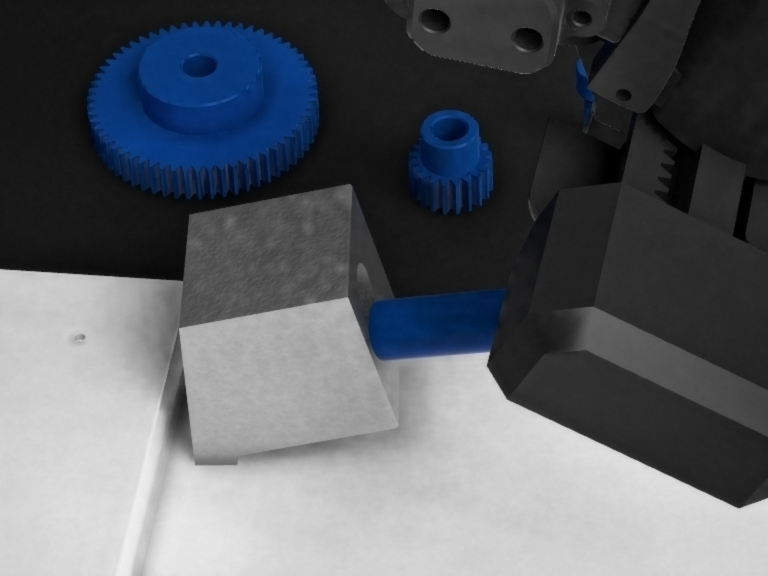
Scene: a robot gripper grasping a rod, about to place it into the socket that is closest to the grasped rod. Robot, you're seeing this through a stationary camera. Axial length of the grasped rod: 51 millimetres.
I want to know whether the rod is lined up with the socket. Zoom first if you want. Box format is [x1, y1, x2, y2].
[330, 230, 570, 470]
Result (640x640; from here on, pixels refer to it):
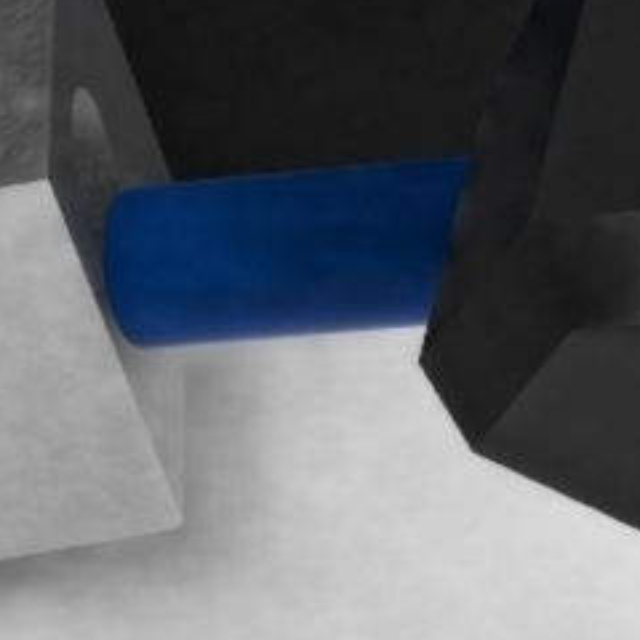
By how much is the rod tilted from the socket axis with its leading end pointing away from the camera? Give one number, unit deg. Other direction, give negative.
10.9
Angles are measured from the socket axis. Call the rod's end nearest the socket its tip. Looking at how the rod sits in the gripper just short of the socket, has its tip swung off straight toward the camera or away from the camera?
Its tip has swung 10.9° away from the camera.
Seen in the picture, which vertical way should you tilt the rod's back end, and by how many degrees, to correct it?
Up, 4.9°
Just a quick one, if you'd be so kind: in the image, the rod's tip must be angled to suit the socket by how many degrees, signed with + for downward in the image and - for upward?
+4.9°
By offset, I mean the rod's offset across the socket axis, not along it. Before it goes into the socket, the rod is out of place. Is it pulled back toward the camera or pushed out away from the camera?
Pulled back
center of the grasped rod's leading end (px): [128, 268]
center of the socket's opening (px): [98, 184]
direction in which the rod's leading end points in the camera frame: [-0.92, 0.08, 0.38]
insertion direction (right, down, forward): [-0.96, 0.18, 0.20]
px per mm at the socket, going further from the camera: 2.3
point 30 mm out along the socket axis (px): [429, 124]
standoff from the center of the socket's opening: 0.16 cm
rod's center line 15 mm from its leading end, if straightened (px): [293, 238]
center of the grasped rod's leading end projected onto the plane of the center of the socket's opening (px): [110, 272]
